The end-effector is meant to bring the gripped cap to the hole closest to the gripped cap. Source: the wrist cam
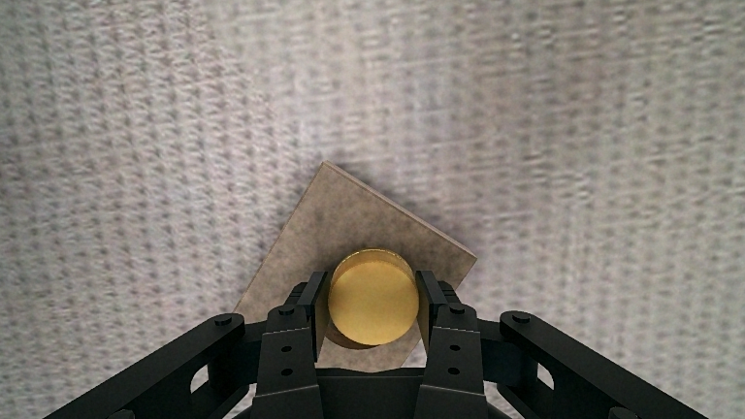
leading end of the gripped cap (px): (373, 287)
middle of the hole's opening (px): (358, 307)
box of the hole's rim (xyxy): [311, 262, 405, 349]
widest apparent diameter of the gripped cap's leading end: 84 px
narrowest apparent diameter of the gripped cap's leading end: 79 px
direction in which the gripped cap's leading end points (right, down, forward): [-0.01, -0.19, 0.98]
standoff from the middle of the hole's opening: 2.8 mm
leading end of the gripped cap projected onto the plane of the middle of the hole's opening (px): (373, 285)
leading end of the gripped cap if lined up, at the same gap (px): (358, 309)
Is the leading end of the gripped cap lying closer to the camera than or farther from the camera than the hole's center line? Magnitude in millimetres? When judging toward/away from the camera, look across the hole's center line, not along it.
closer, 11.6 mm
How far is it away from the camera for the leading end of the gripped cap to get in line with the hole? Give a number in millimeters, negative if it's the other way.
11.6
